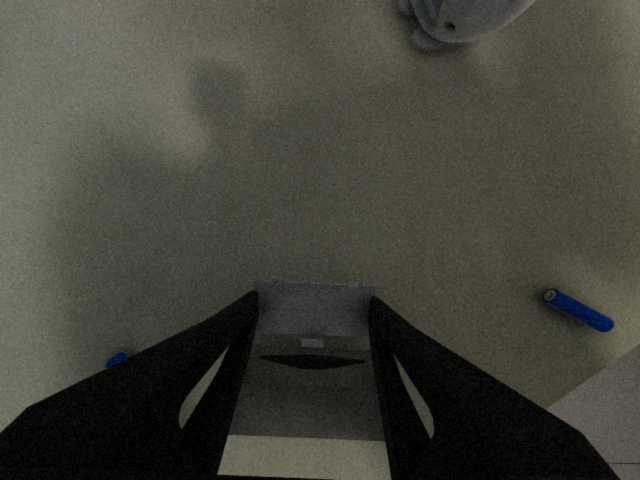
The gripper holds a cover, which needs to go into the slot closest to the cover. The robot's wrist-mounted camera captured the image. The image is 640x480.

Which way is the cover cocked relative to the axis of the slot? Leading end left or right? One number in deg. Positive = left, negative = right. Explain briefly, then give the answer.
Leading end at (312, 343)
30 mm back along its center line: (314, 295)
If it were straight, that would be at (314, 292)
The difference has a component of 0.5 px left
At about 2.07 px/mm, that's 0.5 / 2.07 = 0.2 mm
Its back end leans asin(0.2 / 30) = 0° that way
Answer: 0
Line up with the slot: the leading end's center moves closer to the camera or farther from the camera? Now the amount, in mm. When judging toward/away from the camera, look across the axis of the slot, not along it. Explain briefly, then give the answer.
Leading end at (312, 343), slot at (312, 361)
Gap along the axis ≈ 21.3 mm
Pushed straight in, it lands at (310, 376)
Its miss has a component of 14.4 px closer to the camera
Scale that way ≈ 1.42 px/mm
Offset = 14.4 / 1.42 = 10.1 mm
Answer: 10.1 mm farther
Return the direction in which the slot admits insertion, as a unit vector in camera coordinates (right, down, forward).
[-0.05, 0.96, 0.28]
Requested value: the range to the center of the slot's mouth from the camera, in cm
15.5 cm
